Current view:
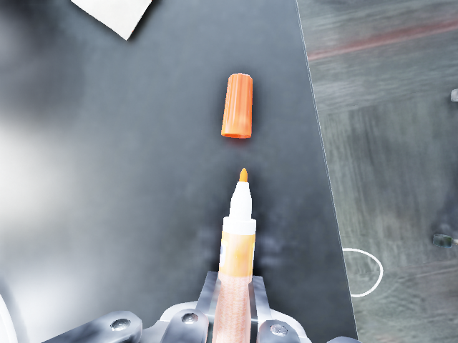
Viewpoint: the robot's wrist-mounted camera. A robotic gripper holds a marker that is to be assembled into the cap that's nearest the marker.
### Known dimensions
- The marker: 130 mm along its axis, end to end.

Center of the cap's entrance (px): (236, 136)
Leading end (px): (244, 168)
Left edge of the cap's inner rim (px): (224, 135)
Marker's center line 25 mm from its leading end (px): (240, 218)
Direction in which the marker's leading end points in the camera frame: [0.09, -0.99, 0.07]
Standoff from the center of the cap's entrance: 15 mm
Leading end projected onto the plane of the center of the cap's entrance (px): (246, 137)
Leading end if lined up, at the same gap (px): (233, 167)
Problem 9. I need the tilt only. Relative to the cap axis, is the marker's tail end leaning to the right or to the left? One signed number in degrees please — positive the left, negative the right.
0
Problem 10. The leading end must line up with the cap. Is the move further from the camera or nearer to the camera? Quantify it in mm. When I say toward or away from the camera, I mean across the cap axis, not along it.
Hard to tell from this view: probably between 12 mm nearer and 3 mm further. I'd look again from closer, or from another side.
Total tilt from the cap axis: 6°
